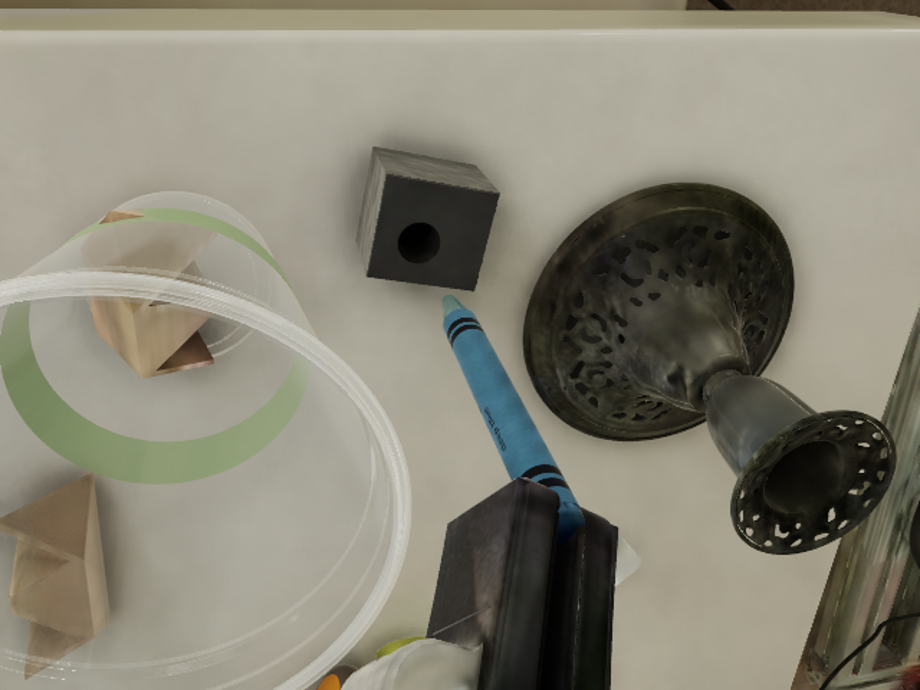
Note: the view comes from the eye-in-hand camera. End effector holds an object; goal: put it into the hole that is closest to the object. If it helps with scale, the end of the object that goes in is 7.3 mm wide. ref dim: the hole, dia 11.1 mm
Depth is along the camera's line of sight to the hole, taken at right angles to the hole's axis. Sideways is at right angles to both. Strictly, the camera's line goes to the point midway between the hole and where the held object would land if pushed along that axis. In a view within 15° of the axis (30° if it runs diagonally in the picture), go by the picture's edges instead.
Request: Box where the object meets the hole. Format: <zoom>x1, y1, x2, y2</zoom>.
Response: <zoom>290, 180, 490, 380</zoom>
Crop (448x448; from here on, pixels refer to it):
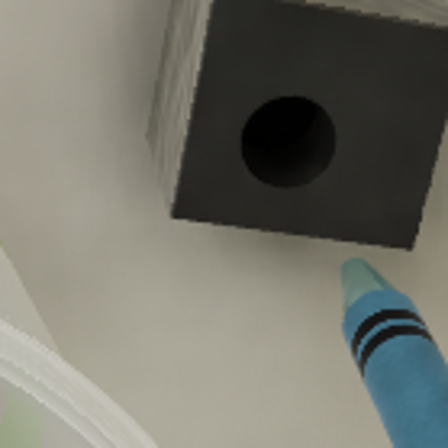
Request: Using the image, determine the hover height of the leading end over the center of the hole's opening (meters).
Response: 0.0225 m
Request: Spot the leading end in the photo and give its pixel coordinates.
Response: [353, 270]
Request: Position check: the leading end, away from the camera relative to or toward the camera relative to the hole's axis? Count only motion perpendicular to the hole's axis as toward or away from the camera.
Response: Away
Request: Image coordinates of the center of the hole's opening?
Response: [288, 142]
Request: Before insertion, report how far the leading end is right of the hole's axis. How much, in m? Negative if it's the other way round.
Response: 0.0003
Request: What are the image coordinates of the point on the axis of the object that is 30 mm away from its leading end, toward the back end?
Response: [423, 410]
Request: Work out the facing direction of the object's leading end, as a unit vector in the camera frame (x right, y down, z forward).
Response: [-0.22, -0.47, 0.85]
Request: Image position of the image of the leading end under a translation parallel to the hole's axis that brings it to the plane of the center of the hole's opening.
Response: [314, 189]
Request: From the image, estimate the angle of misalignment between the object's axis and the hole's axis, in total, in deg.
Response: 1 degree
